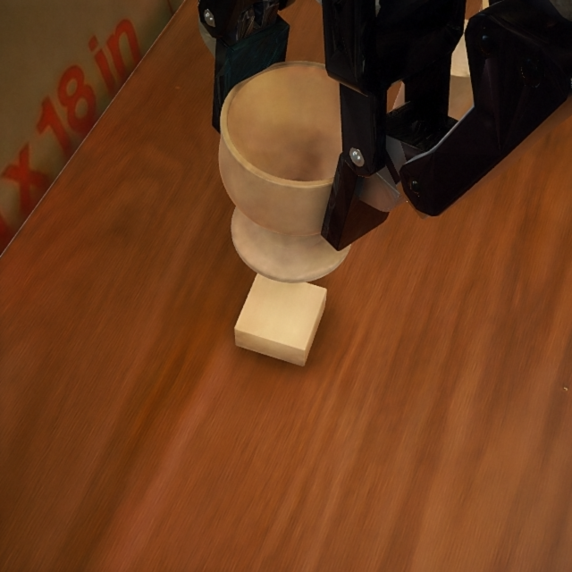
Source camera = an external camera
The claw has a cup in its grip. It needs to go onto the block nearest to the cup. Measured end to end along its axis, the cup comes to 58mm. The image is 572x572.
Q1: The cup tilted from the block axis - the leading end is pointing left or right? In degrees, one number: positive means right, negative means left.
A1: -1.0
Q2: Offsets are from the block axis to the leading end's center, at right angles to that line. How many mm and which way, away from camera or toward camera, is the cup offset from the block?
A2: 4 mm away from the camera.
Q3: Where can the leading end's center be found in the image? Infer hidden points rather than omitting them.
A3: (291, 232)
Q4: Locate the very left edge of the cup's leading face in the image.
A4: (231, 228)
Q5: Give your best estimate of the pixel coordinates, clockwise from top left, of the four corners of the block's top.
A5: (258, 267), (328, 287), (305, 351), (233, 328)
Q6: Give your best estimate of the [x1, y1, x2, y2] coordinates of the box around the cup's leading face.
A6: [231, 183, 351, 284]
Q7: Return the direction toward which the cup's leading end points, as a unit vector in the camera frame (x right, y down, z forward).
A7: [-0.05, 0.49, 0.87]
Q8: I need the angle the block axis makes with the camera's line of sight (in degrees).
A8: 29.0
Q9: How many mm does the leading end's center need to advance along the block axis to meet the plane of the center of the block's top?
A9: 46 mm
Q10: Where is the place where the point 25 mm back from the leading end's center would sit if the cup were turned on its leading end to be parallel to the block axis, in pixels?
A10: (294, 187)
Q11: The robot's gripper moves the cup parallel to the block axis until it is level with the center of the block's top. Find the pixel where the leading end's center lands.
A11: (287, 299)
